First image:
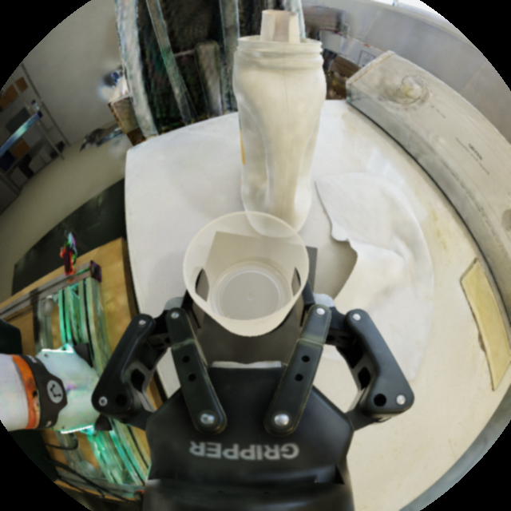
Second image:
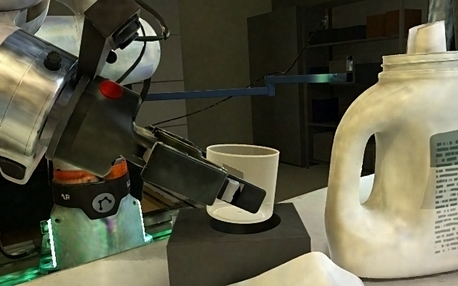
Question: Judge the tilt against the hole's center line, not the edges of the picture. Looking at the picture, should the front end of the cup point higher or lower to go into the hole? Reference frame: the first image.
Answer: higher
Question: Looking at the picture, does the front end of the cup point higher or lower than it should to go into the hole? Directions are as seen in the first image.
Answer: lower
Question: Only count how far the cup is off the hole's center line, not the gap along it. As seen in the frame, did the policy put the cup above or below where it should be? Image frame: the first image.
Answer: Below
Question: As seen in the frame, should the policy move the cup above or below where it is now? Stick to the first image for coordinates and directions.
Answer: Above
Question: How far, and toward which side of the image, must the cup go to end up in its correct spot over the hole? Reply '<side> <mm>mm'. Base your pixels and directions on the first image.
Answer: right 3.2mm
